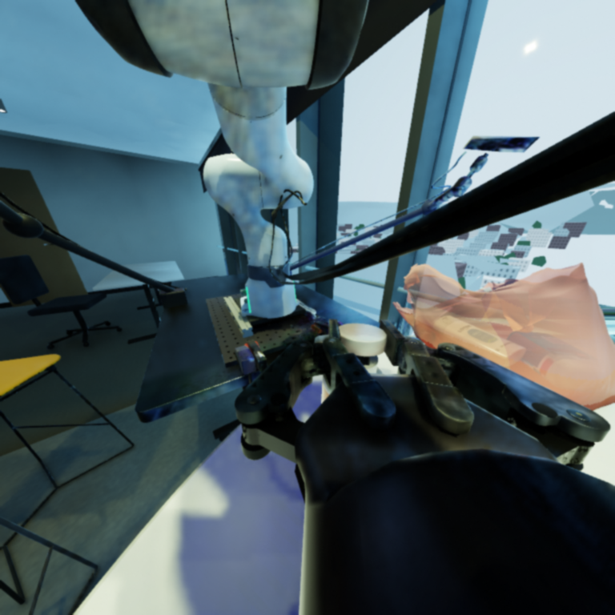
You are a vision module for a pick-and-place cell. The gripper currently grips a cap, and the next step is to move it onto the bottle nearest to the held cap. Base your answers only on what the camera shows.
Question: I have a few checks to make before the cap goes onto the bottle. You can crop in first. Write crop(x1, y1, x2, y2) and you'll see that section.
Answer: crop(290, 290, 390, 390)
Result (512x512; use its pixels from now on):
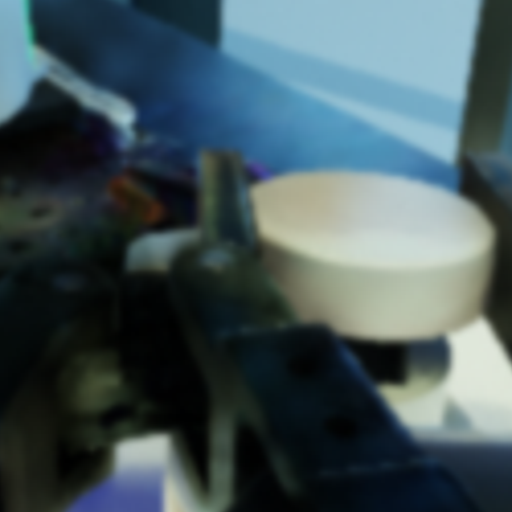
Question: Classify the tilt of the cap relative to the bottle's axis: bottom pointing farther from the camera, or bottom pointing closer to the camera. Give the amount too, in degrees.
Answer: closer, 7 degrees
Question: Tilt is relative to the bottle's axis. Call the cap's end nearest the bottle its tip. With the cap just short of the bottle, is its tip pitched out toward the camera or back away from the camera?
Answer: Out toward the camera
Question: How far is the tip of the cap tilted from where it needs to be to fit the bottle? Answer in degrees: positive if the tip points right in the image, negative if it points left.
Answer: +3°
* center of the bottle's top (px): (342, 334)
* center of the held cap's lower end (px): (357, 280)
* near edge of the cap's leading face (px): (348, 339)
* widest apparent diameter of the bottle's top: 216 px
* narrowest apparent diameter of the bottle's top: 122 px
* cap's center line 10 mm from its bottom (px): (361, 223)
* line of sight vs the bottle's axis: 55 degrees
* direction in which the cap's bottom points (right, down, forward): [0.00, 0.97, 0.25]
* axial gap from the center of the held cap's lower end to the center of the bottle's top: 11.0 mm
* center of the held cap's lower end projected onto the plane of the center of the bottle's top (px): (349, 336)
